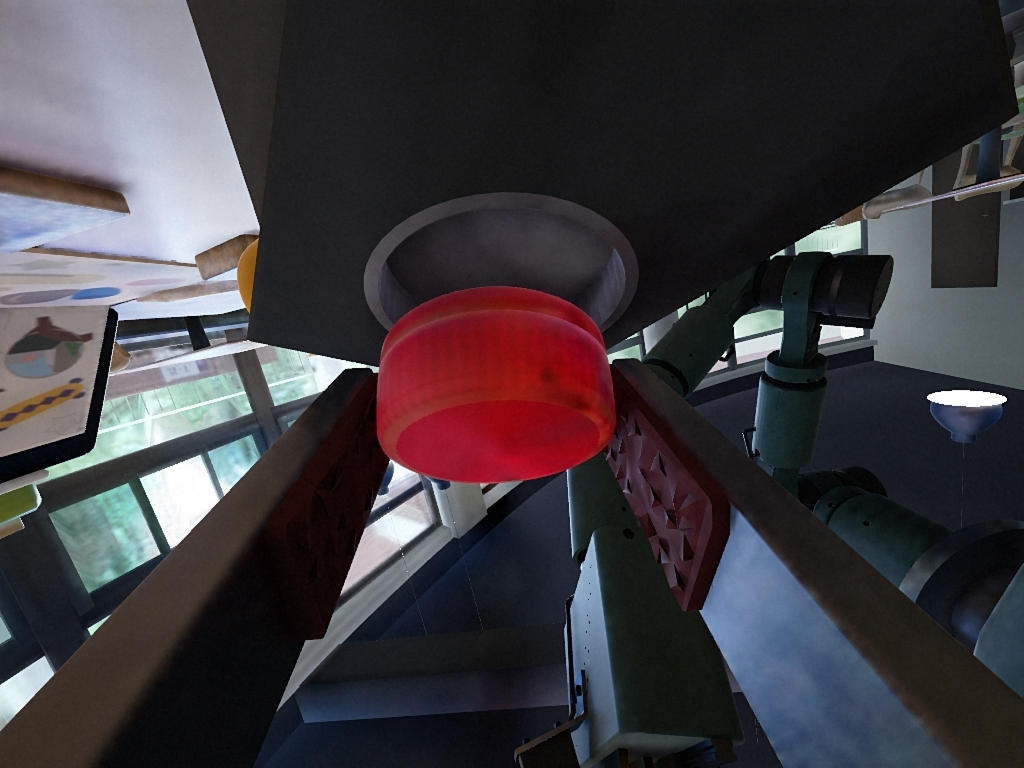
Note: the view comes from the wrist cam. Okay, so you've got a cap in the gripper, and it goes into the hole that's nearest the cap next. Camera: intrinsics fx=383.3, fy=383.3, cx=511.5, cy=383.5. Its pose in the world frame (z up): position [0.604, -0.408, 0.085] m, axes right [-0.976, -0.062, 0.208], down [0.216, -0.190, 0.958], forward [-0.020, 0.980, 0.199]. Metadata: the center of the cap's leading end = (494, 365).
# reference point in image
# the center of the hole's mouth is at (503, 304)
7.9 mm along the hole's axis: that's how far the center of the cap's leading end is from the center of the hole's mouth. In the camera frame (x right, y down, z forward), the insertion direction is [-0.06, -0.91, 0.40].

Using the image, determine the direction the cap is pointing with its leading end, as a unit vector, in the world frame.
[-0.13, 0.68, -0.72]
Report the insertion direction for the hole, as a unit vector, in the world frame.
[-0.15, 0.57, -0.81]
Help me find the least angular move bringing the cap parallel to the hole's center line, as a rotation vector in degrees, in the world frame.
[-8, 0, 2]
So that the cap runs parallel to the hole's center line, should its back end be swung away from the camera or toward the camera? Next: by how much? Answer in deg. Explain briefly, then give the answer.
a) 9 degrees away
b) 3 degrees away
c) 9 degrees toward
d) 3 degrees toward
Leading end at (494, 365)
10 mm back along its center line: (497, 411)
If it were straight, that would be at (497, 415)
The difference has a component of 2.7 px toward the camera
At about 1.86 px/mm, that's 2.7 / 1.86 = 1.5 mm
Its back end leans asin(1.5 / 10) = 9° that way, so its leading end points away from the camera
Answer: a
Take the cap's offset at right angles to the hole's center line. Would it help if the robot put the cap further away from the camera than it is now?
No
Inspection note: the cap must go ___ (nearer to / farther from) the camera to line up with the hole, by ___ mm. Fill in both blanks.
Nearer to, 8.2 mm
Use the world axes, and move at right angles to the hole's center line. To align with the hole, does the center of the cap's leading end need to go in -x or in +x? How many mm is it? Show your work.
Move right ≈ 2.2 mm, along [-0.99, -0.02, 0.16]
Move away from the camera ≈ -8.2 mm, along [0.07, 0.82, 0.57]
x: 2.2 × -0.99 + -8.2 × 0.07 = -2.8 mm
Answer: -x, 2.8 mm
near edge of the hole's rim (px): (500, 206)
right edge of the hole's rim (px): (621, 299)
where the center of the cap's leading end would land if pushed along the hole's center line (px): (493, 329)
